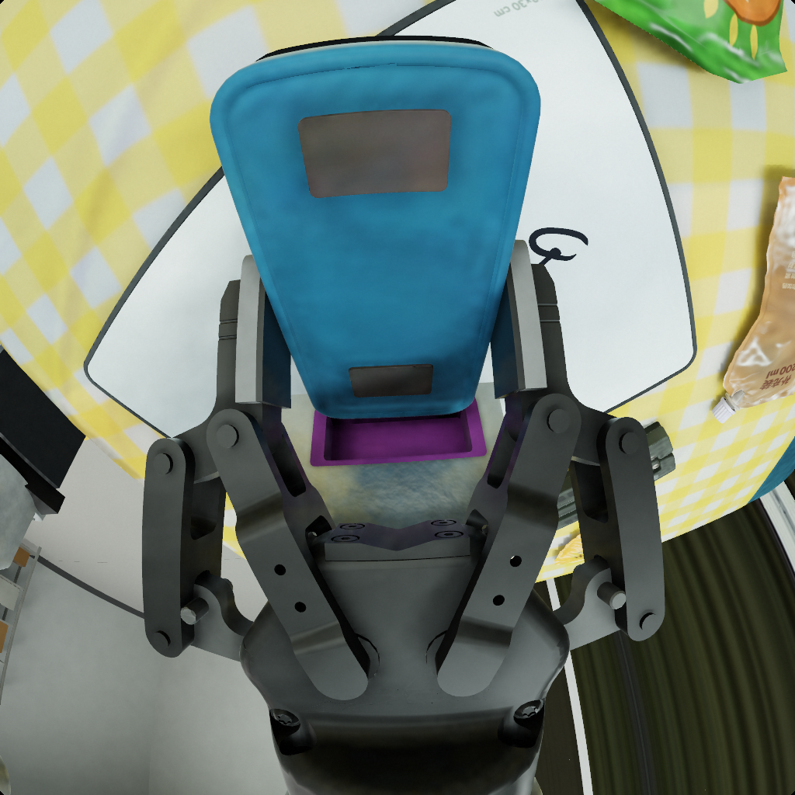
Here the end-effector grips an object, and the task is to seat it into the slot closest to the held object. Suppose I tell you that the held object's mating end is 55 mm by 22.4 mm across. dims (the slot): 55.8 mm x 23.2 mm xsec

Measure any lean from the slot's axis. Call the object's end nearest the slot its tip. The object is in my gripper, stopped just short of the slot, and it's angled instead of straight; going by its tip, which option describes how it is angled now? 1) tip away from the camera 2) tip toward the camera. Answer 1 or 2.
1
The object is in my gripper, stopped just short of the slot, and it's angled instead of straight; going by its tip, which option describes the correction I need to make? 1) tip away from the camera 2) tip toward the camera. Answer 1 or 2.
2
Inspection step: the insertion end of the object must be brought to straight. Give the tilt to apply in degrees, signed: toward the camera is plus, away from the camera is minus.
4°
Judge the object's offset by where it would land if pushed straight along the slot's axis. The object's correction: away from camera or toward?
Toward the camera.
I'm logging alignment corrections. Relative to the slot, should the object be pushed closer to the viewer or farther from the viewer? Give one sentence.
It should be pushed closer to the viewer.
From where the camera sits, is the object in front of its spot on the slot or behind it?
behind
